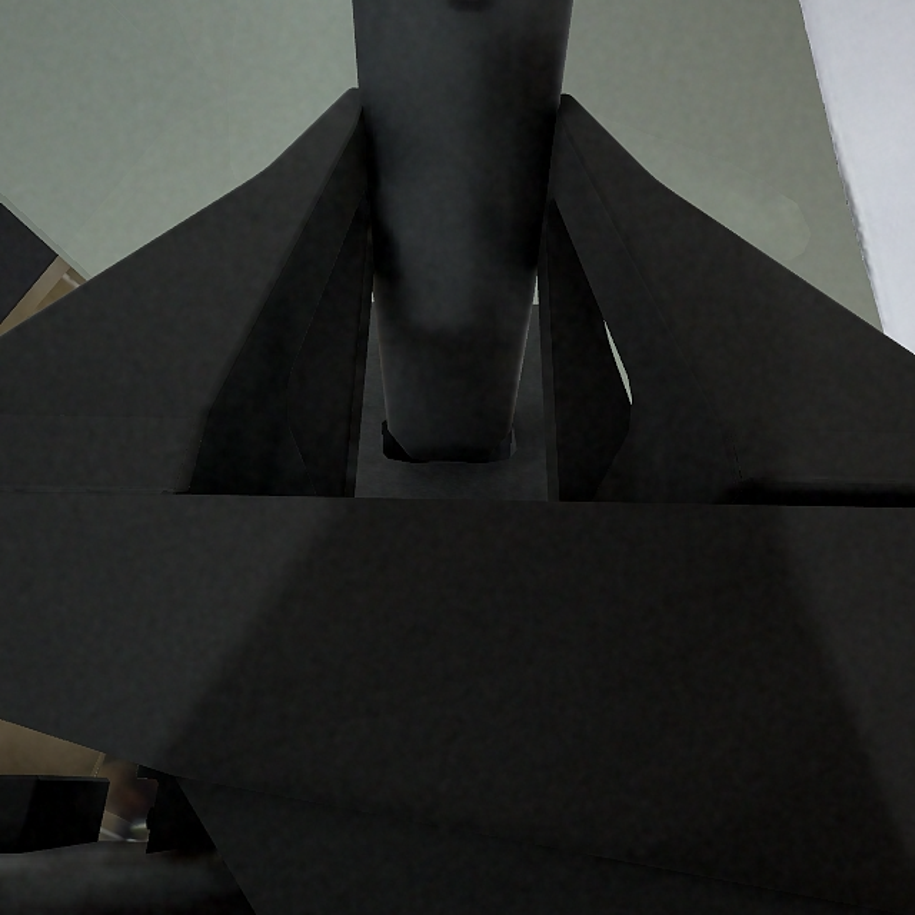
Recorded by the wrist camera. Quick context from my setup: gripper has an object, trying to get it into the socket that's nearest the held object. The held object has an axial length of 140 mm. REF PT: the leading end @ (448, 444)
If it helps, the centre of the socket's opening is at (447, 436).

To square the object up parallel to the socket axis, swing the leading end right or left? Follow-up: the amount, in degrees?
right, 1°
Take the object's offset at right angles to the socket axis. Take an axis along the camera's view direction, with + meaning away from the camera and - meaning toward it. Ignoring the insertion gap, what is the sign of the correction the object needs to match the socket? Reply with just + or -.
+
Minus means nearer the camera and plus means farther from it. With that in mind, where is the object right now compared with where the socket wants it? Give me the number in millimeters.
-6 mm
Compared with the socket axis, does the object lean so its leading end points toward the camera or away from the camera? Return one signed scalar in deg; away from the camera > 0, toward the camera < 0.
11
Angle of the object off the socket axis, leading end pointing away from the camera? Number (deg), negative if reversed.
11
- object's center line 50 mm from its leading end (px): (456, 224)
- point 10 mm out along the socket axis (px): (448, 397)
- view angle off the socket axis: 55°
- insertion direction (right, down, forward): [-0.02, 0.80, 0.60]
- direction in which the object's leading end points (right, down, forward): [-0.03, 0.68, 0.74]
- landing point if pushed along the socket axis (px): (448, 452)
